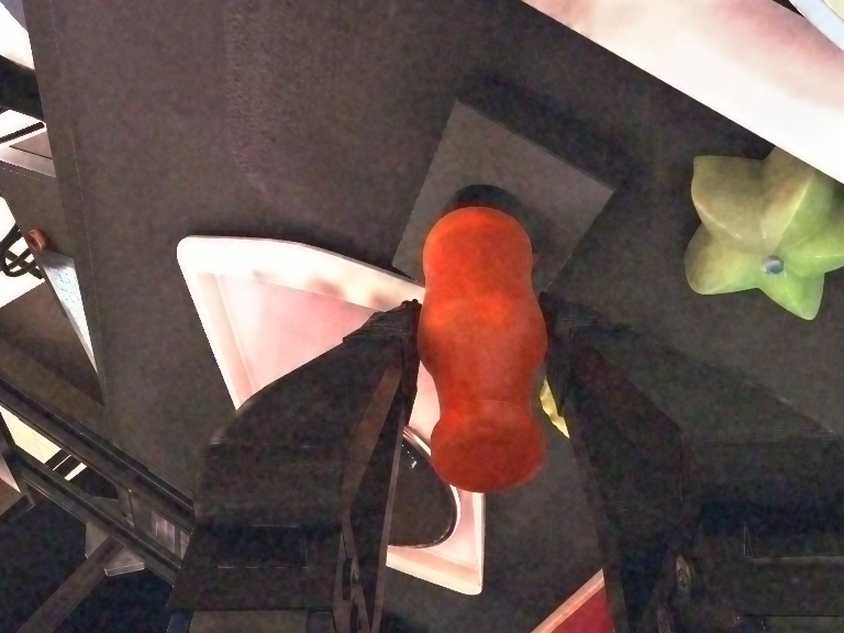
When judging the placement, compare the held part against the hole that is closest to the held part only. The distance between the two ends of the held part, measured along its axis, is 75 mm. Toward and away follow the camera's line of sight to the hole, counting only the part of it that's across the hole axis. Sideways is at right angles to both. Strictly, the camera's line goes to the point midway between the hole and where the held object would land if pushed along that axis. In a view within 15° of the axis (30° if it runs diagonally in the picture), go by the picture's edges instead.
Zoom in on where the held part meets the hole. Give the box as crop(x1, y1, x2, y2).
crop(140, 0, 650, 510)
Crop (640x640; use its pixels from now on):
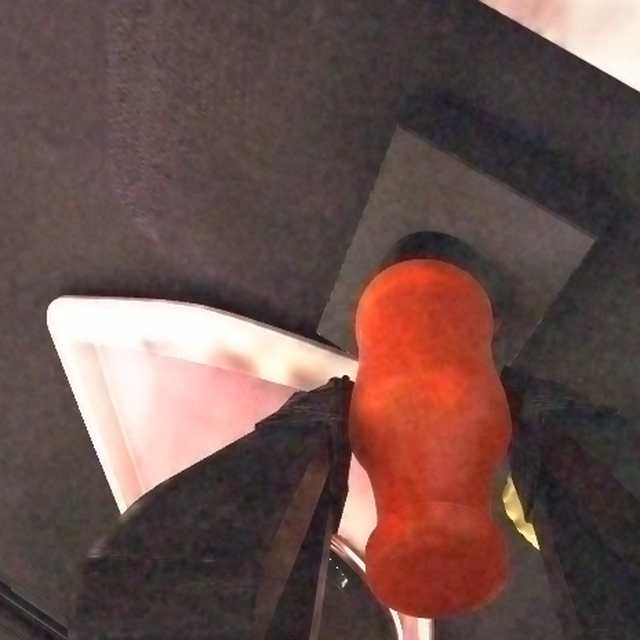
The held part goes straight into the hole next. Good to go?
Not yet. Swing the held part's rear end 19.9 degrees left and 13.1 degrees away from the camera, pivoting on its leading end. Move the held part 0.7 mm toward the camera. Then push it straight in.
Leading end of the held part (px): (423, 314)
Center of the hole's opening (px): (439, 293)
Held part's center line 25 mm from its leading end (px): (427, 380)
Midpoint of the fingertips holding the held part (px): (425, 383)
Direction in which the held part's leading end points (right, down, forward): [0.04, -0.61, 0.79]
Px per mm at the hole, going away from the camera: 3.5
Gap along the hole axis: 9.1 mm
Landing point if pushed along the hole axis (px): (438, 295)
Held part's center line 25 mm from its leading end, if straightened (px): (377, 375)
